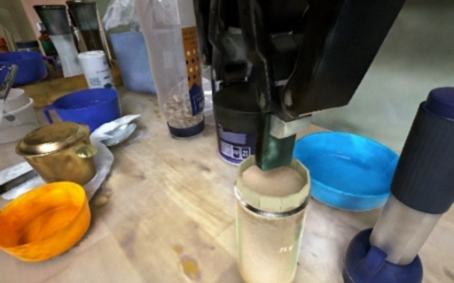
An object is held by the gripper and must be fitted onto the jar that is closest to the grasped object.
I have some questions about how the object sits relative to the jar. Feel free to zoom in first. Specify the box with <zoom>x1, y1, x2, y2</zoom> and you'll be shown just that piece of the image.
<zoom>180, 50, 370, 240</zoom>
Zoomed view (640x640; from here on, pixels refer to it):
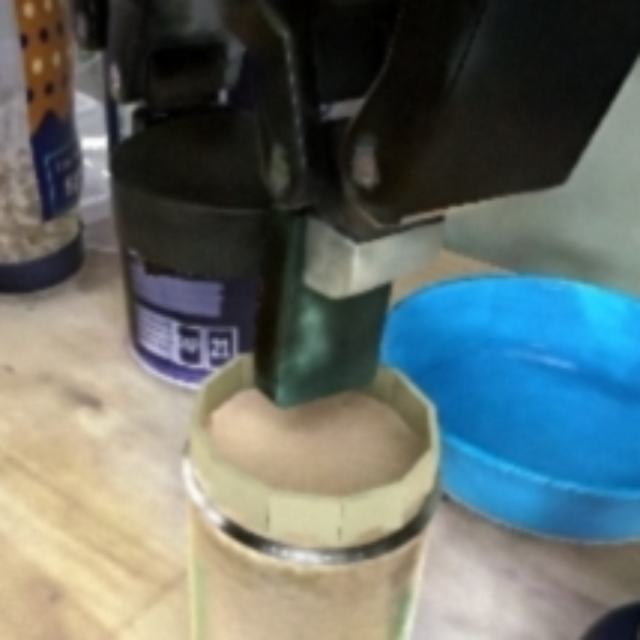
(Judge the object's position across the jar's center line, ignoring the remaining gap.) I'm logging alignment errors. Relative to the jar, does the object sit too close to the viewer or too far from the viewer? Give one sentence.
It sits too far from the viewer.
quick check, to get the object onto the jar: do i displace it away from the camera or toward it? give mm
toward the camera, 24.5 mm
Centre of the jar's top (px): (312, 413)
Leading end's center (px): (242, 217)
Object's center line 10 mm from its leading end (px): (244, 168)
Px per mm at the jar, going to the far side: 3.6
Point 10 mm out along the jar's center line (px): (316, 368)
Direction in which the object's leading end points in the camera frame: [0.03, 0.85, 0.53]
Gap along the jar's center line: 26.6 mm
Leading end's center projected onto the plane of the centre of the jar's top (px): (239, 333)
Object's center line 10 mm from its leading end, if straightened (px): (243, 168)
